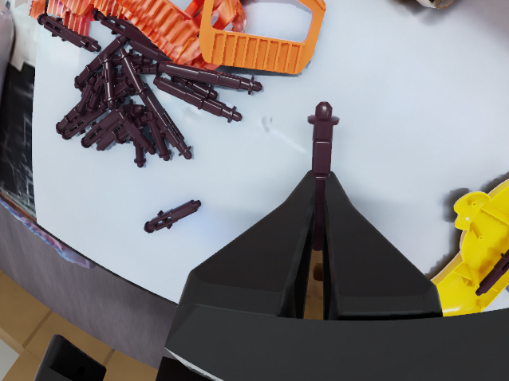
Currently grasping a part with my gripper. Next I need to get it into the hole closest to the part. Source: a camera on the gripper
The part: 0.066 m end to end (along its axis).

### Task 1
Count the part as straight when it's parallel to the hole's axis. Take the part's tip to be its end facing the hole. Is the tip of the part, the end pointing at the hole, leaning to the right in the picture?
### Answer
Yes
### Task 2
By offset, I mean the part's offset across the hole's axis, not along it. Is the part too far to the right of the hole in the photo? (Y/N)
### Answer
N
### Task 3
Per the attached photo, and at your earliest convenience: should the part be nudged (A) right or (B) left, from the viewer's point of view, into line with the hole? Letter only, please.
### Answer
A
